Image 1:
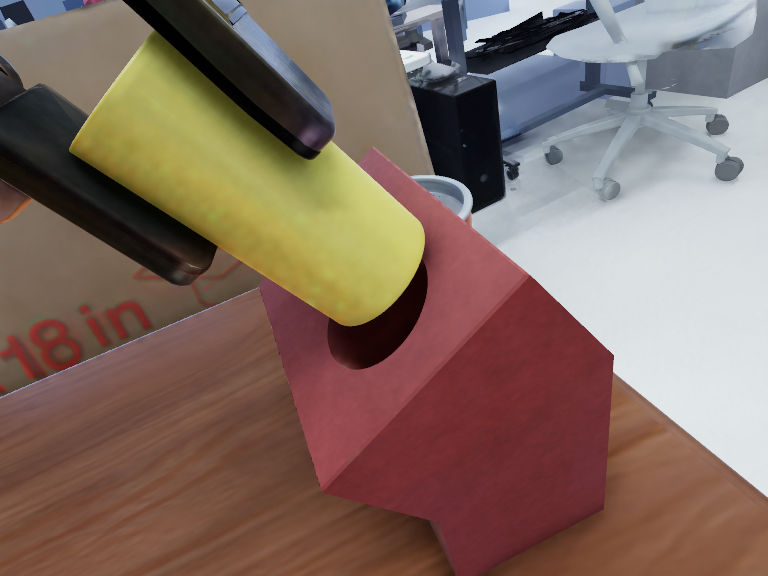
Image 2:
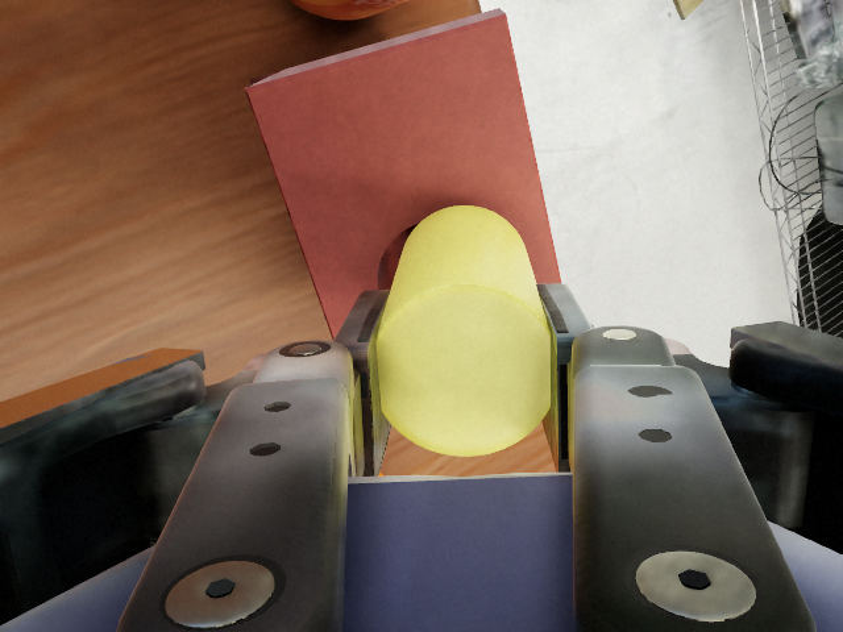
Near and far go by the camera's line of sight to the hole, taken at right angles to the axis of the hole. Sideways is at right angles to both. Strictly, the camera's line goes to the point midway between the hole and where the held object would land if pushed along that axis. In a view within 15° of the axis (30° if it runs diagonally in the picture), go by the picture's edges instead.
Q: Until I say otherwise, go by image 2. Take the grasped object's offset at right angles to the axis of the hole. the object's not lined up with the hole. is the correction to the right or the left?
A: to the left

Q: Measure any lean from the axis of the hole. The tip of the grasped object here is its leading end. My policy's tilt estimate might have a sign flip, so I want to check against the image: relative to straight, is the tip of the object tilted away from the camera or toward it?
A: The tip is tilted away from the camera.

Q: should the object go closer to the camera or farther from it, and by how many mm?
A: farther from the camera, 5.3 mm

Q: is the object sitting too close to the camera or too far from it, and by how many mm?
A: too close to the camera, 5.3 mm

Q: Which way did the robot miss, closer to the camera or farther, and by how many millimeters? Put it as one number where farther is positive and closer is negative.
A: -5.3 mm
